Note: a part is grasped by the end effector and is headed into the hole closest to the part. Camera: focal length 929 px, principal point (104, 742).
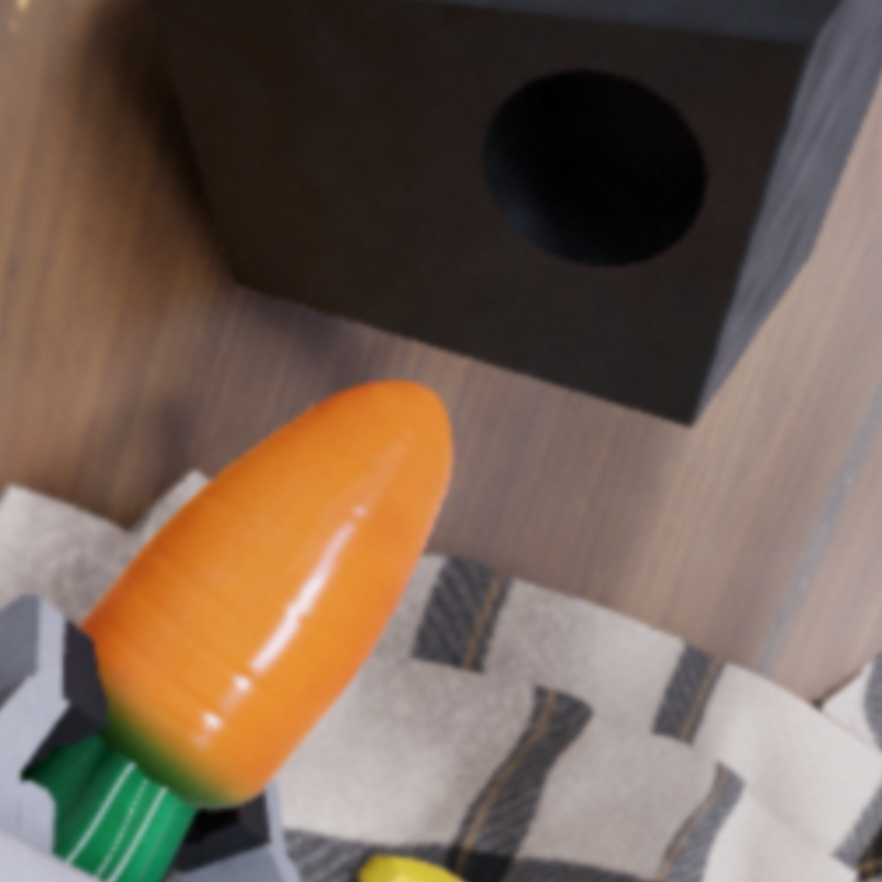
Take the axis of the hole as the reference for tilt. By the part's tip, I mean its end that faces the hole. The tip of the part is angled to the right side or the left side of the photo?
It is angled to the right side.
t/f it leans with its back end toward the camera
false
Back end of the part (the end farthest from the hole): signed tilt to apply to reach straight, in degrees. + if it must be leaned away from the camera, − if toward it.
-11°
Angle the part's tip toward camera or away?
away
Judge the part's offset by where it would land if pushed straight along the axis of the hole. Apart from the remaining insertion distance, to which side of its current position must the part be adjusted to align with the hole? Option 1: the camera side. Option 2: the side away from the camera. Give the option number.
1
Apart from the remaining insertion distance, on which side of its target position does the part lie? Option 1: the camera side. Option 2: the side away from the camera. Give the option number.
2
